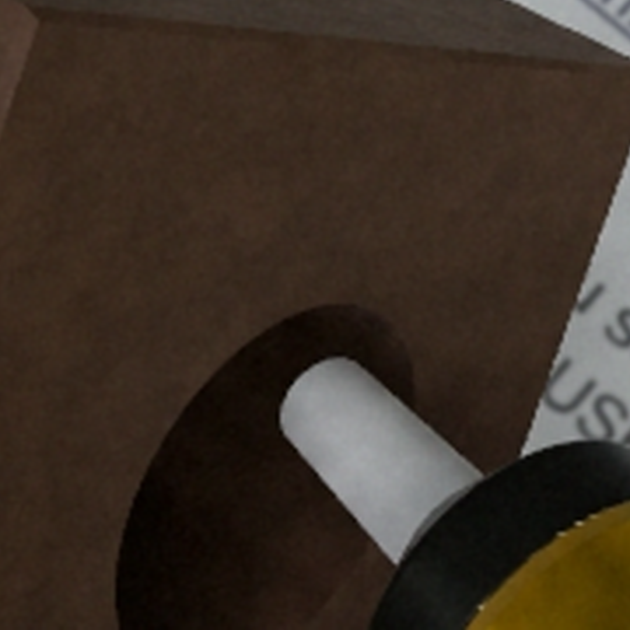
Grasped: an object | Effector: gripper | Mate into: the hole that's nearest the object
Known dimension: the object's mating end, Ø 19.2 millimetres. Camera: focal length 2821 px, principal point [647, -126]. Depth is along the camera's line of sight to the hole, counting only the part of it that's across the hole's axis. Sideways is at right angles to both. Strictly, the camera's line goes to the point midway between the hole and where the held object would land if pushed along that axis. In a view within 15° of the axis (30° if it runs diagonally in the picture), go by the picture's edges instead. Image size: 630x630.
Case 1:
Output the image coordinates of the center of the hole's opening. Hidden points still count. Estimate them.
[272, 494]
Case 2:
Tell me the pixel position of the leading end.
[319, 396]
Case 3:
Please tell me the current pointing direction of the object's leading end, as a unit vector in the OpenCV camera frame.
[-0.62, -0.44, 0.65]
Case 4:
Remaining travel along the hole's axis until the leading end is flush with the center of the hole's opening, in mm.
1.1 mm
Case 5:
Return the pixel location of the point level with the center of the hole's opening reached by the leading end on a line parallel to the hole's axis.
[304, 387]
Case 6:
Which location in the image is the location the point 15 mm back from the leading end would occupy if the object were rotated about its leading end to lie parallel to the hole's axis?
[525, 521]
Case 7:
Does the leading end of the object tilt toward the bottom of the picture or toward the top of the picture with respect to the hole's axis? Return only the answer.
up
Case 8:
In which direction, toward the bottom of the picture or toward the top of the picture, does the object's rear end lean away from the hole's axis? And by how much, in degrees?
down, 11 deg
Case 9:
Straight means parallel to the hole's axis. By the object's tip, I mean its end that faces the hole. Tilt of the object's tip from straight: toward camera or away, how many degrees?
Away, 5°
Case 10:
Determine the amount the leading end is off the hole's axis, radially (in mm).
6.4 mm
